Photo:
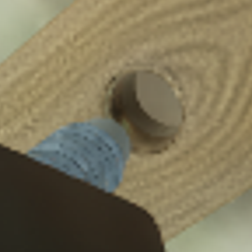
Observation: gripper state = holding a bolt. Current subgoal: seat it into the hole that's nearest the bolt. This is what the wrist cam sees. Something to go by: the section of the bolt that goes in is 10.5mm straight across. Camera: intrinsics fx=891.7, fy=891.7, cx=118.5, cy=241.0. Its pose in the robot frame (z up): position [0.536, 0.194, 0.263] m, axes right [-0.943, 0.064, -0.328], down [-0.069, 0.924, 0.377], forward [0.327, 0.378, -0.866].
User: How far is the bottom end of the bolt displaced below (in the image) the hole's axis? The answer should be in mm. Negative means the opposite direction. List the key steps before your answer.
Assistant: Leading end at (104, 144), hole at (141, 113)
Gap along the axis ≈ 17.4 mm
Pushed straight in, it lands at (141, 113)
Its miss has a component of 0.4 px down in the image
Scale that way ≈ 6.12 px/mm
Offset = 0.4 / 6.12 = 0.1 mm
Answer: +0.1
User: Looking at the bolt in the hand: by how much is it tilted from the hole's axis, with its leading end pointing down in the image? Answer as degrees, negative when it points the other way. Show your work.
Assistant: Leading end at (104, 144)
10 mm back along its center line: (79, 166)
If it were straight, that would be at (78, 166)
The difference has a component of 0.2 px down in the image
At about 7.18 px/mm, that's 0.2 / 7.18 = 0.0 mm
Its rear end leans asin(0.0 / 10) = 0° that way
Answer: 0
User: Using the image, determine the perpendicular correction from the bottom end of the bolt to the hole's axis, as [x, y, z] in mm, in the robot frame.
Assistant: [0.2, -0.1, 0.0]
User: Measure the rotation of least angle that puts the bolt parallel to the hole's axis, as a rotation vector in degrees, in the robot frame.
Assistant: [0, 1, 0]
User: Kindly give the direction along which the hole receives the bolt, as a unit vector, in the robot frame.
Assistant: [0.00, 0.00, -1.00]
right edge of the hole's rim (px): (181, 117)
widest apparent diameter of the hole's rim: 84 px
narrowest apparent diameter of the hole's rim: 77 px
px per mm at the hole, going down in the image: 6.1
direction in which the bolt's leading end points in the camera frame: [0.32, -0.38, 0.87]
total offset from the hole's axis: 0.2 mm
